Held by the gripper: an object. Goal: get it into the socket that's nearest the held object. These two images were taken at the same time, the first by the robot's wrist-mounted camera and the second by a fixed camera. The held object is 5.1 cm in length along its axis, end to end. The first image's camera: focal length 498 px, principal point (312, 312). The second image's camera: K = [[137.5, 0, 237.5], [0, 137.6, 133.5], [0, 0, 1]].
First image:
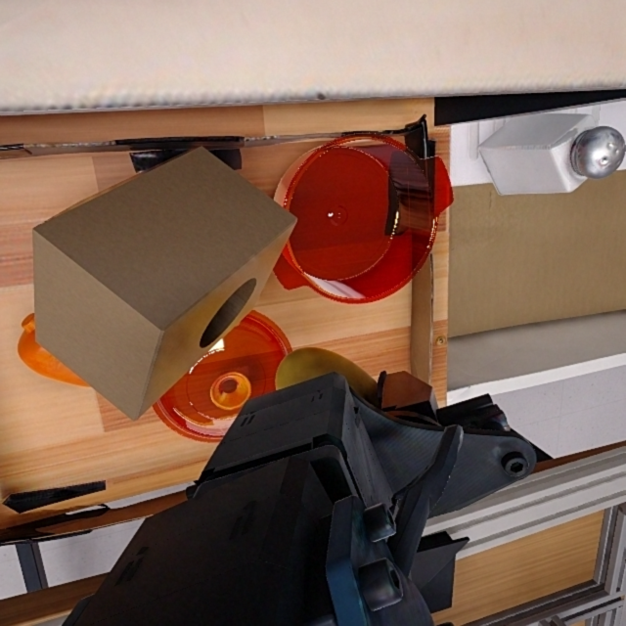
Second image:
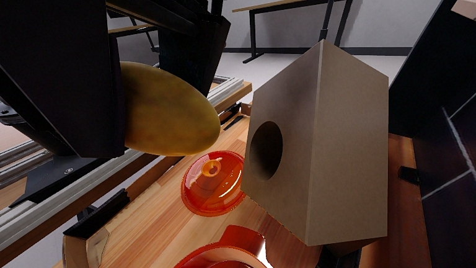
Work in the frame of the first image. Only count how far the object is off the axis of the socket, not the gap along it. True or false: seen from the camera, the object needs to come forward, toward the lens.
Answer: False

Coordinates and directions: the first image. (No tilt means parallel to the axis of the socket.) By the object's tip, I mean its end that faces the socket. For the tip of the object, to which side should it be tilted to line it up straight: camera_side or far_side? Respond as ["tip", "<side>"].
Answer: ["tip", "camera_side"]

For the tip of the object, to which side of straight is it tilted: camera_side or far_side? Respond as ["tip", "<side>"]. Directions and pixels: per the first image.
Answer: ["tip", "far_side"]

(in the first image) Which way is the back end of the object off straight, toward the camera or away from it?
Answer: Toward the camera, by 10°.

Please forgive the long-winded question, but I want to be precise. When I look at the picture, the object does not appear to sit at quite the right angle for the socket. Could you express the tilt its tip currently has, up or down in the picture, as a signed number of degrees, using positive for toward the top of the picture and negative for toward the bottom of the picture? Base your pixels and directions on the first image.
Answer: +4°

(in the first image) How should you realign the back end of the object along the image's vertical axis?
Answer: Tilt it up

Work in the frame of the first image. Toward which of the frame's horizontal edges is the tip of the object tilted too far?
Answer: Toward the top edge
